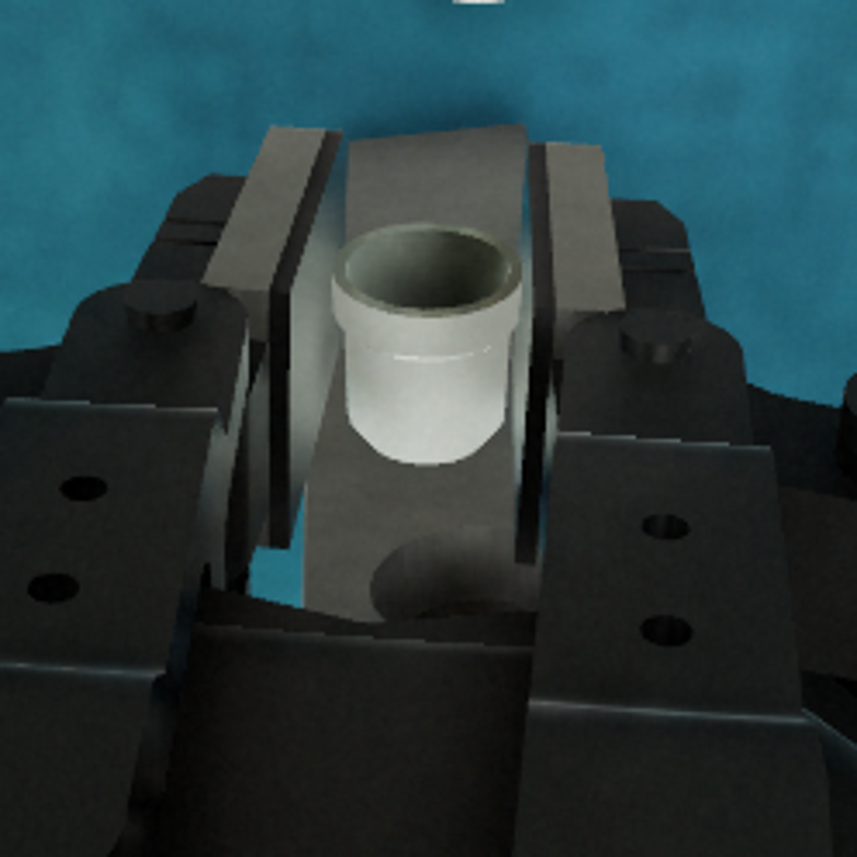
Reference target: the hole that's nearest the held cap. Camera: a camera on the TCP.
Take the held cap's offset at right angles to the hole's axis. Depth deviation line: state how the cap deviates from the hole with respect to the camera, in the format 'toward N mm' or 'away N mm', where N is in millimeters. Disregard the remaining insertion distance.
toward 11.2 mm

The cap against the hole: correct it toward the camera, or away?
away

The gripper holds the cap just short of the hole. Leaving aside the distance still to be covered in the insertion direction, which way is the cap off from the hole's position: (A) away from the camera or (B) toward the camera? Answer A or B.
B

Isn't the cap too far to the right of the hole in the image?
No

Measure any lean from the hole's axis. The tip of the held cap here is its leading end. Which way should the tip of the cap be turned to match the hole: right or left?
Right

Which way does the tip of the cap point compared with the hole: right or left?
Left

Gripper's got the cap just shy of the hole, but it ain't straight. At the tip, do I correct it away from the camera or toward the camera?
Toward
